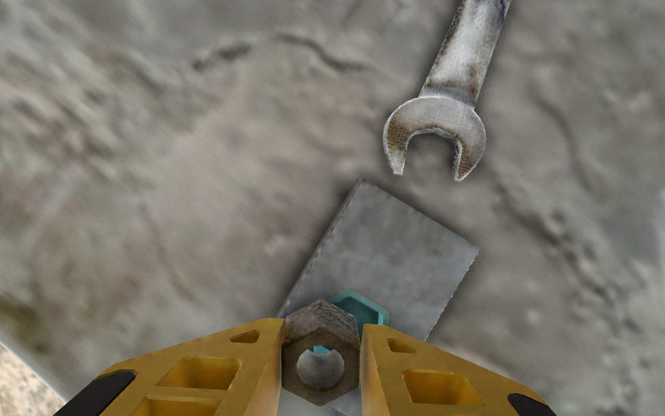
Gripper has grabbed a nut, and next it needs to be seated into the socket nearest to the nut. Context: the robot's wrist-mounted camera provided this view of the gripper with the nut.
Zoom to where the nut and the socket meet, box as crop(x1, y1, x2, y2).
crop(230, 226, 420, 416)
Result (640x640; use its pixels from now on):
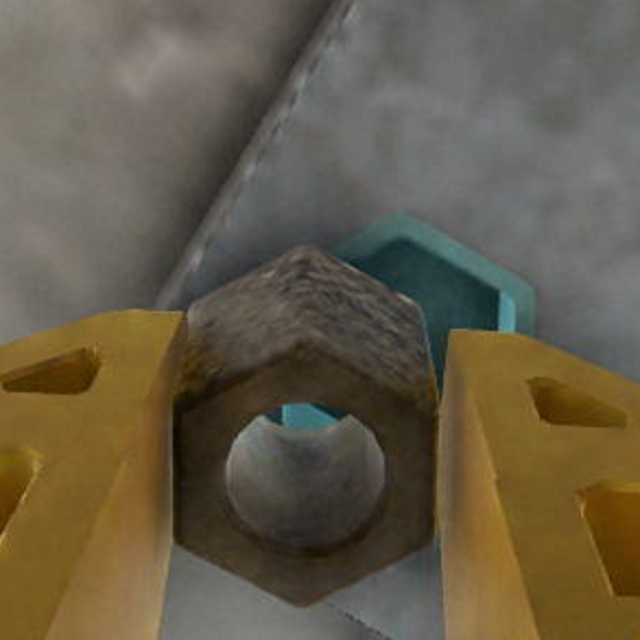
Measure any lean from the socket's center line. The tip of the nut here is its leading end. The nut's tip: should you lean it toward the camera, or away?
away
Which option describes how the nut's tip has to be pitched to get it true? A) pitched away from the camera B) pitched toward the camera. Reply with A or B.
A
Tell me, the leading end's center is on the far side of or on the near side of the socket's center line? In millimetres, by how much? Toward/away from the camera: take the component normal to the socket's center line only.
Near side, 3.0 mm
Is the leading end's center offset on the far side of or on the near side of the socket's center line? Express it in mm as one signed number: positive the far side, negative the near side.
-3.0
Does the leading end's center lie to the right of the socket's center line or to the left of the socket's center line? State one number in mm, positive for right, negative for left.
-7.2
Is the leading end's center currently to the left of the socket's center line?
Yes
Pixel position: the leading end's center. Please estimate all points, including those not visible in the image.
[305, 368]
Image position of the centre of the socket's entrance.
[398, 364]
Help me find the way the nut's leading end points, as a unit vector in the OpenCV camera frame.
[-0.03, -0.20, 0.98]
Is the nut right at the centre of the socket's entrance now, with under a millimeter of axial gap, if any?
No
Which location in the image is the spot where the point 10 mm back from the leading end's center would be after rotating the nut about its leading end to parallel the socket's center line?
[305, 422]
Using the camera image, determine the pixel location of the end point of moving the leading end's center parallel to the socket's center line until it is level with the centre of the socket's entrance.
[304, 336]
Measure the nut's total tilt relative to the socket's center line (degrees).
9 degrees
